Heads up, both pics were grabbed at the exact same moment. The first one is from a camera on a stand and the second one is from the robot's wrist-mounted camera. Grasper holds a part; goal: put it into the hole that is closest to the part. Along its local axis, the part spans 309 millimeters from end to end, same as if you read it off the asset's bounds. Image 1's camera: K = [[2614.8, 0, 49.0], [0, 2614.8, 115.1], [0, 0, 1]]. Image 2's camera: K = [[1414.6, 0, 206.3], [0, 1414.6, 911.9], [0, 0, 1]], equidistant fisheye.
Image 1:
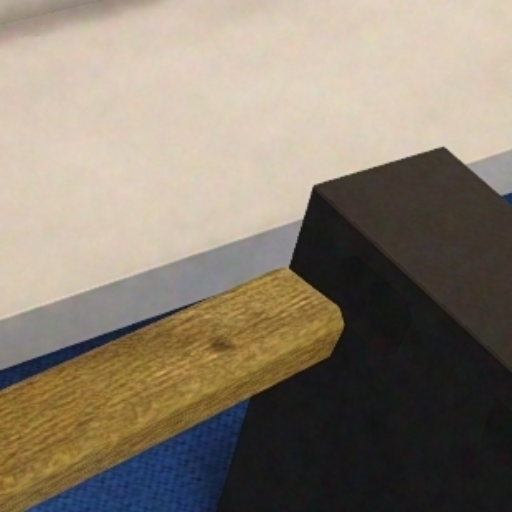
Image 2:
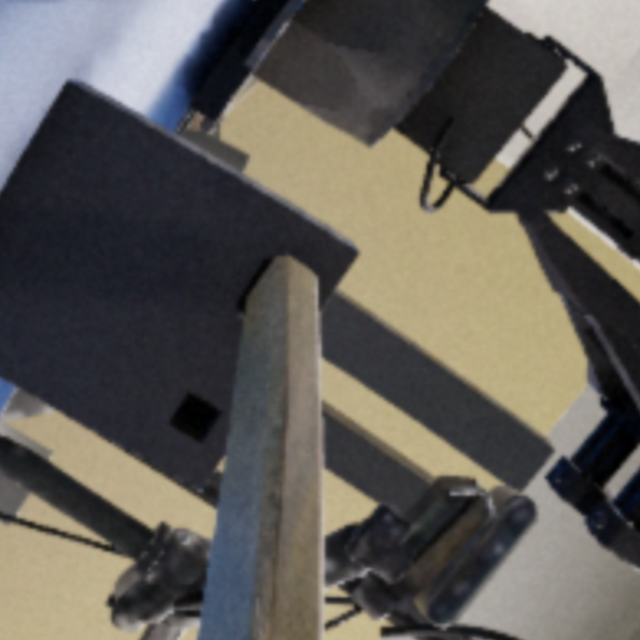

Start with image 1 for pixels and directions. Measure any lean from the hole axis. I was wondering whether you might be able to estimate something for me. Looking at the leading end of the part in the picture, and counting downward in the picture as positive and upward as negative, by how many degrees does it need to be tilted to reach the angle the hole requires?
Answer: +5°
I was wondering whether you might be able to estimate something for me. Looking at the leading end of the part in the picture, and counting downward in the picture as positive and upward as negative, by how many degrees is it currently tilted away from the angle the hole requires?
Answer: -5°
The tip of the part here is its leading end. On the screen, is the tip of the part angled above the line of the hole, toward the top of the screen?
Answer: Yes
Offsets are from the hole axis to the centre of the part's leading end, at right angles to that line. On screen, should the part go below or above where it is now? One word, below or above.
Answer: below
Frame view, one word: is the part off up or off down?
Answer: up
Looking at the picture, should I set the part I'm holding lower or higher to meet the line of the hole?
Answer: lower
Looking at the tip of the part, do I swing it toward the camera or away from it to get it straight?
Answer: Toward
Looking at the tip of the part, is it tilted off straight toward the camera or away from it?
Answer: Away
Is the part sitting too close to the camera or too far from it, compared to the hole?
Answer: Too far
